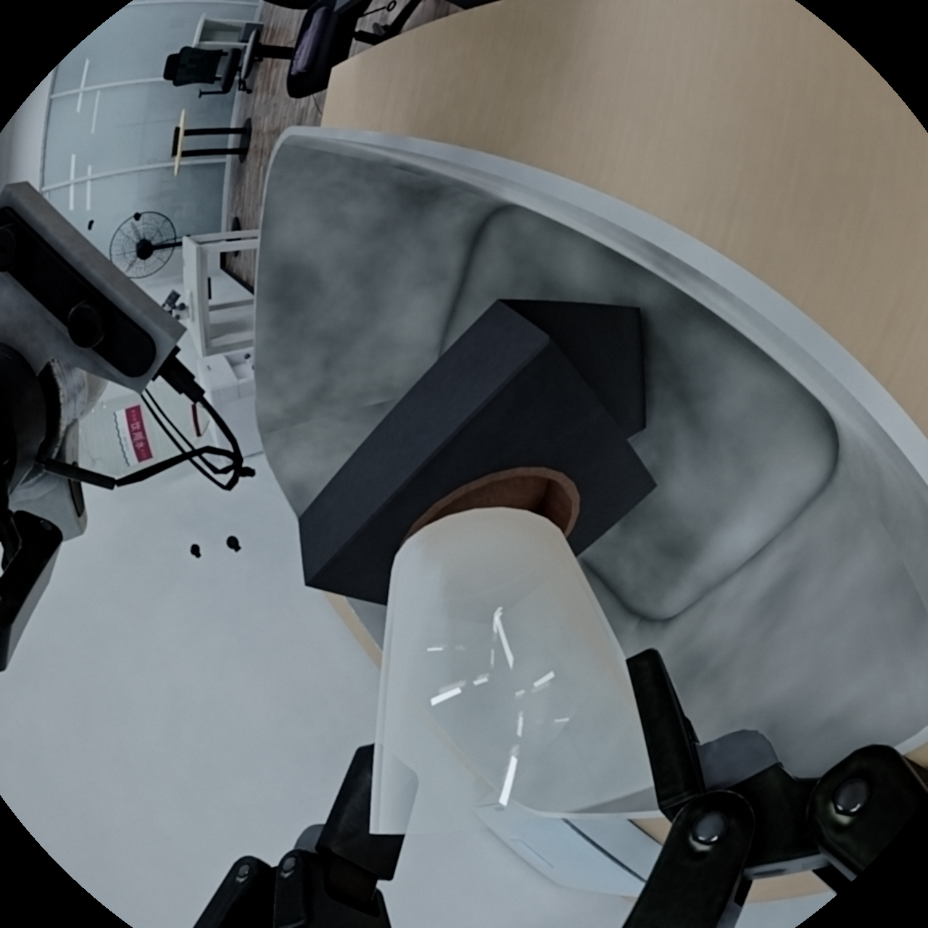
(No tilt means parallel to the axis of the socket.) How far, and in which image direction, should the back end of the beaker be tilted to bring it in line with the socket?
12° to the right

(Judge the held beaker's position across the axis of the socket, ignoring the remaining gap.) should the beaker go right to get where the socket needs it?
yes

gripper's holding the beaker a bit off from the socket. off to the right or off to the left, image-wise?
to the left

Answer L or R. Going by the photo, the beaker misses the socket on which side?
L

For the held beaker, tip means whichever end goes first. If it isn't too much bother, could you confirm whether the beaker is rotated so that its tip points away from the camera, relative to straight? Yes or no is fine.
Yes

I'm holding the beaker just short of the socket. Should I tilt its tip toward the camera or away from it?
Toward the camera.

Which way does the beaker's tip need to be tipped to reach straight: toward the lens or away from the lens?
Toward the lens, by 8°.
